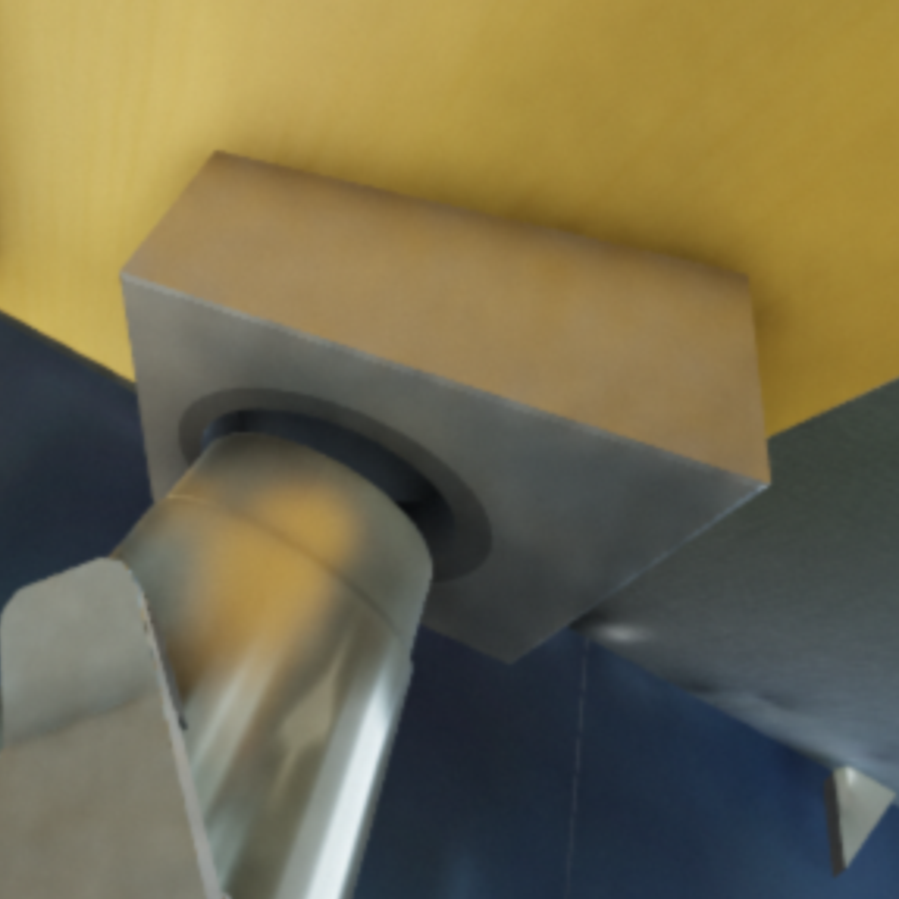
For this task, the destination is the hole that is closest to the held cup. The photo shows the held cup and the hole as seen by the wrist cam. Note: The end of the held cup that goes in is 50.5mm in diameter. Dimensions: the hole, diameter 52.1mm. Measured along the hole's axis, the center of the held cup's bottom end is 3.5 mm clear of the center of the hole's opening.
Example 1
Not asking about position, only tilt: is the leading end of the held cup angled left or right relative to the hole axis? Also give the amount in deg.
6.4° right
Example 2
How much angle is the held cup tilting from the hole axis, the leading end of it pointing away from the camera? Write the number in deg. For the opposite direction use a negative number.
-2.4
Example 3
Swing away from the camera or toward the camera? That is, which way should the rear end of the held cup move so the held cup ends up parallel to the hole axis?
toward
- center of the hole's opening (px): x=317, y=493
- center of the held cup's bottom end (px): x=312, y=508
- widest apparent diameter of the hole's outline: 273 px
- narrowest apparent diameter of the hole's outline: 124 px
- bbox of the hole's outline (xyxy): [201, 408, 456, 567]
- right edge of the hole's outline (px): x=449, y=551
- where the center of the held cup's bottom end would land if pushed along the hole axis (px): x=317, y=493
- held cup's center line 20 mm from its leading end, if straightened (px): x=276, y=601
